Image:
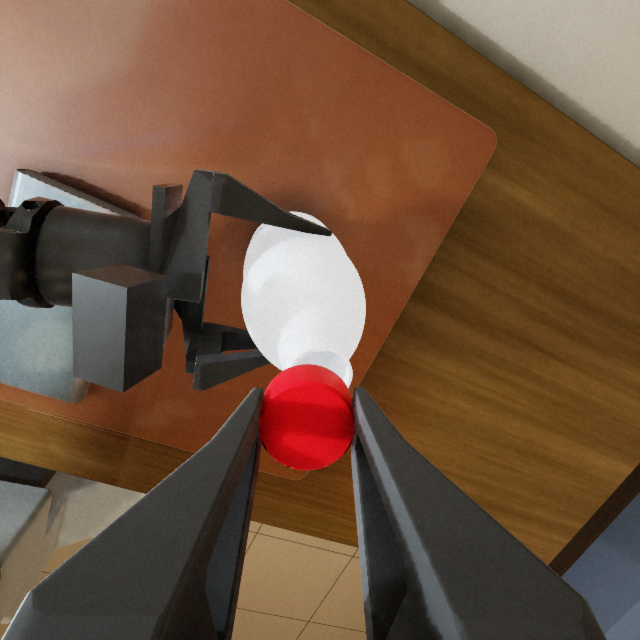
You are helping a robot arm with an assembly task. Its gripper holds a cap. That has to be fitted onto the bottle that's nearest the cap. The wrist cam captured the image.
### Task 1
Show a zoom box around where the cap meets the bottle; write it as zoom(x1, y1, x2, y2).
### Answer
zoom(220, 300, 380, 460)
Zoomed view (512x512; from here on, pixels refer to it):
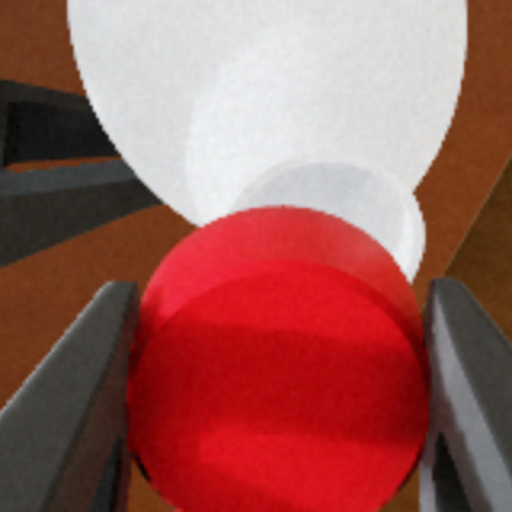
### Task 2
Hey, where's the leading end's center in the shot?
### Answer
(279, 338)
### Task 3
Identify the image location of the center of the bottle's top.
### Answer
(323, 245)
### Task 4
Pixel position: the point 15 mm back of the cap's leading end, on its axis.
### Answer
(278, 409)
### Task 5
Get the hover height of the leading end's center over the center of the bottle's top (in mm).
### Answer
14 mm
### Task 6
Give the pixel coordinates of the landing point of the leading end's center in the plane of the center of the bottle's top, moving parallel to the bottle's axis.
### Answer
(269, 273)
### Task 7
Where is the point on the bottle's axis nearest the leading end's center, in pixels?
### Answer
(338, 308)
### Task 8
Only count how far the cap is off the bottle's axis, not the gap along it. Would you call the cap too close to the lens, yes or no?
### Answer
No
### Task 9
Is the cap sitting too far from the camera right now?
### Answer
Yes
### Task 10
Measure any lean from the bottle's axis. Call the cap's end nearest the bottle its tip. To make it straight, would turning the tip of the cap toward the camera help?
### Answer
Yes
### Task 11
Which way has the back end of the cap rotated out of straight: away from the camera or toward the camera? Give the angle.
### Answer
Toward the camera, 8°
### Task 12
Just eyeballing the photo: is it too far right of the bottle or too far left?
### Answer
It's too far left.
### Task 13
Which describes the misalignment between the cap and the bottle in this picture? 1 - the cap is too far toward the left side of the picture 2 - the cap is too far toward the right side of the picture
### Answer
1
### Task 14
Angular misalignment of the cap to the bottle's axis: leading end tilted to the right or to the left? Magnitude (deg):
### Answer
Right, 4°
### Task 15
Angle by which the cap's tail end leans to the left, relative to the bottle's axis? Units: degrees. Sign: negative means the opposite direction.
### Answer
4
